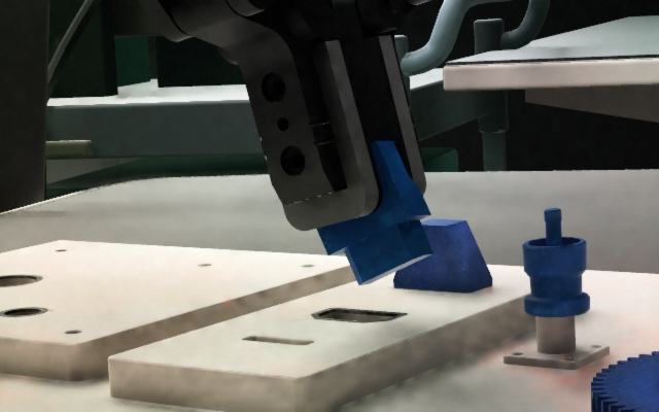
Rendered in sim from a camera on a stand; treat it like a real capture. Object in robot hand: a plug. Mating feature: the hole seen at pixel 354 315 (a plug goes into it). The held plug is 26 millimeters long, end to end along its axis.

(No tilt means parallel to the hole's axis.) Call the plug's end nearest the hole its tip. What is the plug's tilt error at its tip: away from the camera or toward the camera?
The tip is off by 15° toward the camera.

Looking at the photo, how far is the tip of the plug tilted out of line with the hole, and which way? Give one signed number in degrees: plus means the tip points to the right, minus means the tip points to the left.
20°

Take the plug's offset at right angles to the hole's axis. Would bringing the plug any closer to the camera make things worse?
Yes

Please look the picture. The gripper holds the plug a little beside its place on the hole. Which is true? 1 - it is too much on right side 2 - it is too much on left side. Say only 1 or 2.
1

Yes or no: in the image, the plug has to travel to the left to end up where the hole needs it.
Yes
